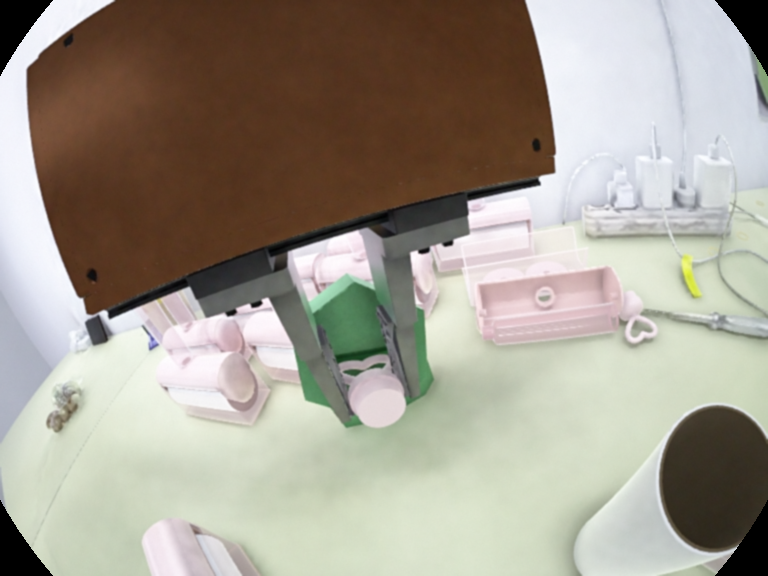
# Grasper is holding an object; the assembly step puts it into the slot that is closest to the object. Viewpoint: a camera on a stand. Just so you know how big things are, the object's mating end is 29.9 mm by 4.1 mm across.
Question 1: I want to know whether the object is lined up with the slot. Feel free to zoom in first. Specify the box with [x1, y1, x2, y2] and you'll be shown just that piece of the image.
[290, 330, 410, 450]
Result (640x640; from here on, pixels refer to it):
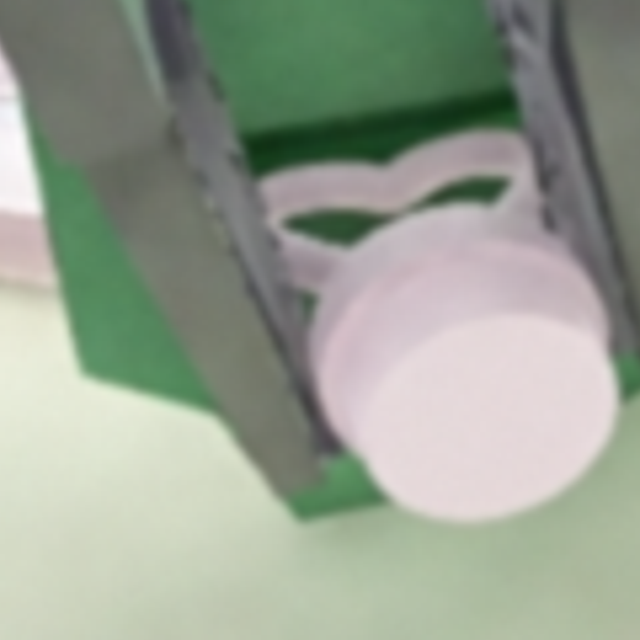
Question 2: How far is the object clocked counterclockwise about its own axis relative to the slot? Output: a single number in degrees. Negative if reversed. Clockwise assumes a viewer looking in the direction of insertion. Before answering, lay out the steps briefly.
Across its leading end, its midline runs from (248, 188) to (505, 134)
Matched to the slot, that would run from (248, 185) to (505, 137)
So it's rolled about 1° counterclockwise
Final answer: 1
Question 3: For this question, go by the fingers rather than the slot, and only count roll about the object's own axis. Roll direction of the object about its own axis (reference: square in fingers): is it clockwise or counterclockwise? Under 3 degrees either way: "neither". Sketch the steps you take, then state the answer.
Across its leading end, its midline runs from (248, 188) to (505, 134)
Square in the fingers, that would run from (253, 204) to (502, 118)
So it's rolled about 9° clockwise
Final answer: Clockwise
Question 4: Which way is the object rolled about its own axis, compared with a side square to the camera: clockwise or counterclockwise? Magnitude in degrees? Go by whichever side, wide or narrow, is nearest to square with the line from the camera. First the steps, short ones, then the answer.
Across its leading end, its midline runs from (248, 188) to (505, 134)
Square to the camera, that would run from (256, 211) to (499, 111)
So it's rolled about 12° clockwise
Final answer: Clockwise, 12 degrees
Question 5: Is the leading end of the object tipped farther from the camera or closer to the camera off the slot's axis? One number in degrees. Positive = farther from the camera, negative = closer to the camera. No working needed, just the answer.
-5
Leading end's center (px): (378, 162)
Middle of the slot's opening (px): (393, 148)
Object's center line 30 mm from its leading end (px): (459, 348)
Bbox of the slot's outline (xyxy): [211, 83, 571, 210]
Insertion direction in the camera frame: [-0.23, -0.18, 0.96]
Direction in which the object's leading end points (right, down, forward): [-0.27, -0.26, 0.93]
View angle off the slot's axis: 25 degrees
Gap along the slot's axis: 0.6 mm
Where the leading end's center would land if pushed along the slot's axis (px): (377, 159)
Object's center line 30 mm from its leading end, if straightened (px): (445, 321)
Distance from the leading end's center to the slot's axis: 1.9 mm
